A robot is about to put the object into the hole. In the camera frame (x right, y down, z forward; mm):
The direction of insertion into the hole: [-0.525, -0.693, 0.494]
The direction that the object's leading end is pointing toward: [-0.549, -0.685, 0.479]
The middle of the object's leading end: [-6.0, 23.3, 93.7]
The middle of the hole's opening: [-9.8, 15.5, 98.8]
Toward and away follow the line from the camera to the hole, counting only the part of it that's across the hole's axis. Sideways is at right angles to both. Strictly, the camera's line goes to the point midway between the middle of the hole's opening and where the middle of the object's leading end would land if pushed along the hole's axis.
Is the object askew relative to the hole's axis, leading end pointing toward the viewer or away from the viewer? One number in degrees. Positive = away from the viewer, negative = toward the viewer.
-1
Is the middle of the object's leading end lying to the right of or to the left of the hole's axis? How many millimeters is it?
left, 1.7 mm
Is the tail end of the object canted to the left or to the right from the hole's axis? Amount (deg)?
right, 2°
